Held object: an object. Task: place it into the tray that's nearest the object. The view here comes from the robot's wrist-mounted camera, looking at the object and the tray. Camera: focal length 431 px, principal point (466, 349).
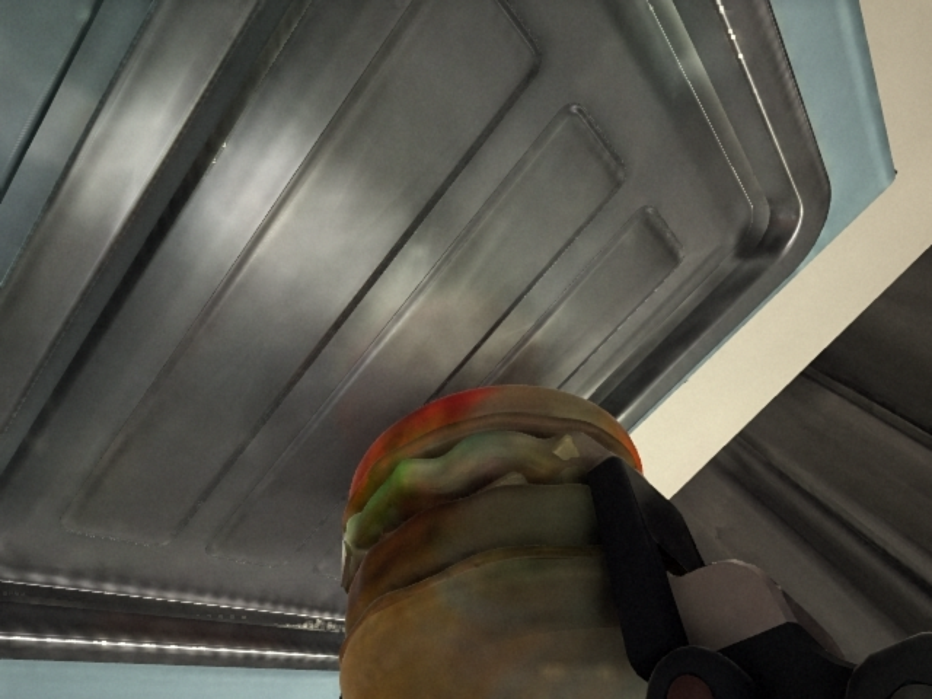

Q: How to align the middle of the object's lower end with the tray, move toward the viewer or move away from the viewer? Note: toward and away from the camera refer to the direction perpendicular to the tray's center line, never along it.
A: toward
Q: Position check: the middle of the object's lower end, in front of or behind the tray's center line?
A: behind
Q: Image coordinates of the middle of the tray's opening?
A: (407, 403)
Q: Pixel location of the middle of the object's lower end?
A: (493, 484)
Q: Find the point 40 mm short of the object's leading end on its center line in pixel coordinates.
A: (525, 645)
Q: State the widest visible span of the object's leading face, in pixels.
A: 268 px
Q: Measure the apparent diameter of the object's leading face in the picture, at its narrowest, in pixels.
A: 172 px
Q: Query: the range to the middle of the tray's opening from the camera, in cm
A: 11.1 cm
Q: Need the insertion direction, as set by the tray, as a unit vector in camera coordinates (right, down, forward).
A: [-0.32, -0.51, 0.80]
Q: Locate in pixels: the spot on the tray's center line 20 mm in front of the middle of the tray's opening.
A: (426, 459)
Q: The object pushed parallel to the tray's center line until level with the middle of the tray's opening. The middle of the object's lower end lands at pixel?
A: (481, 459)
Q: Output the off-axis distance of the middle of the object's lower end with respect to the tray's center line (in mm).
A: 34.0 mm
